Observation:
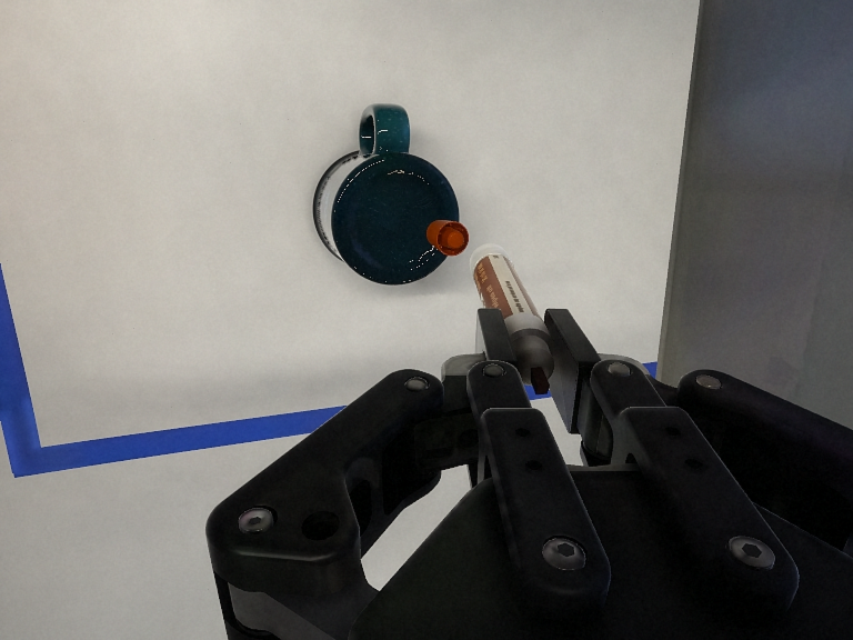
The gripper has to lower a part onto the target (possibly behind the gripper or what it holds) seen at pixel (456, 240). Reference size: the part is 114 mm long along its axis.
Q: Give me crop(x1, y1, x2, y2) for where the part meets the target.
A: crop(420, 190, 550, 320)
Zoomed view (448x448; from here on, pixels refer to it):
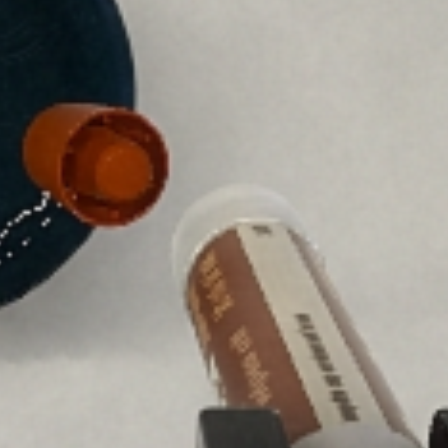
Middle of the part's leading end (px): (238, 249)
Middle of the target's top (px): (126, 173)
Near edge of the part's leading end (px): (178, 221)
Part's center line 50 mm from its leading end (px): (296, 387)
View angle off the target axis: 22°
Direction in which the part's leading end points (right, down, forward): [-0.02, -0.39, 0.92]
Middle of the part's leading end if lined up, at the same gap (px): (227, 212)
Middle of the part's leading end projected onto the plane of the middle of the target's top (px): (137, 206)
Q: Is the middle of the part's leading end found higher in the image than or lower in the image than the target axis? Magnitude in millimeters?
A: Lower, 3.9 mm
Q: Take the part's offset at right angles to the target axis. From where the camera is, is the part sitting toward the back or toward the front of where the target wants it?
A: back
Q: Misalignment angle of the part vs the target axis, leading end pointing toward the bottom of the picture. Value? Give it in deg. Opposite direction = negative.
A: -12
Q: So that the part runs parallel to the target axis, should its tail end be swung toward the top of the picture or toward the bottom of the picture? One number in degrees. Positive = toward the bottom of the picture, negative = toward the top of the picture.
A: -12
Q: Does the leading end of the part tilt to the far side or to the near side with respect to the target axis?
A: Far side
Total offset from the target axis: 5.3 mm
